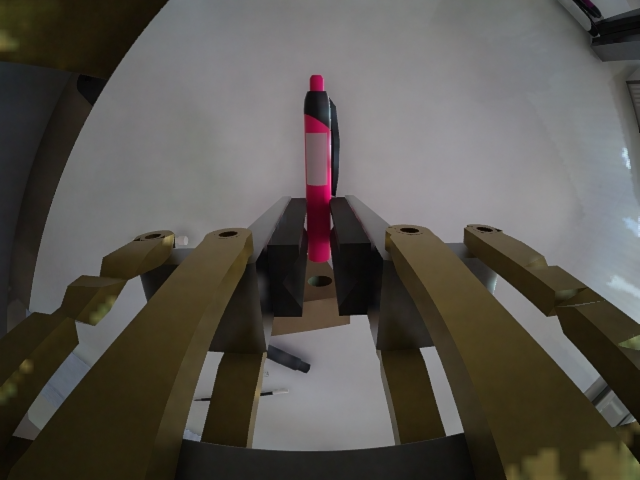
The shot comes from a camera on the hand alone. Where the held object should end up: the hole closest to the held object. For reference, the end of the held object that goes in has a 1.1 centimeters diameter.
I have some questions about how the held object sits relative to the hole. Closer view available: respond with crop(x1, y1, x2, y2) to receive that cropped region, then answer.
crop(250, 170, 400, 320)
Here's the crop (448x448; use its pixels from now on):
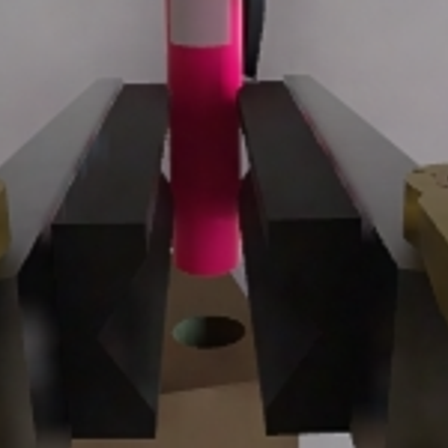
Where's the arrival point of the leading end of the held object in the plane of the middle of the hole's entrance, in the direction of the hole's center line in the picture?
(209, 335)
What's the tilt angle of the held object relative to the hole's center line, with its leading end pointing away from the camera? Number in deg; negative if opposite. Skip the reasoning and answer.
6
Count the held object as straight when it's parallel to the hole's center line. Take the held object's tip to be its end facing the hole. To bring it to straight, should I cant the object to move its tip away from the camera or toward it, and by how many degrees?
Tip toward the camera, 6°
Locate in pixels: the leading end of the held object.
(206, 259)
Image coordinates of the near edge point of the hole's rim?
(209, 348)
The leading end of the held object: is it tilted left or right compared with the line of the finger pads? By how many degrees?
0°
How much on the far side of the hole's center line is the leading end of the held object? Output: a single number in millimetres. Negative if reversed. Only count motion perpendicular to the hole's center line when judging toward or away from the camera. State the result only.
-2
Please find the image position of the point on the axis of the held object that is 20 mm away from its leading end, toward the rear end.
(205, 144)
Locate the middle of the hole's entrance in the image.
(209, 331)
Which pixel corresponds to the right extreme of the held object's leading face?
(240, 258)
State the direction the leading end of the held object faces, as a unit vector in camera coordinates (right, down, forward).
[0.01, 0.90, 0.43]
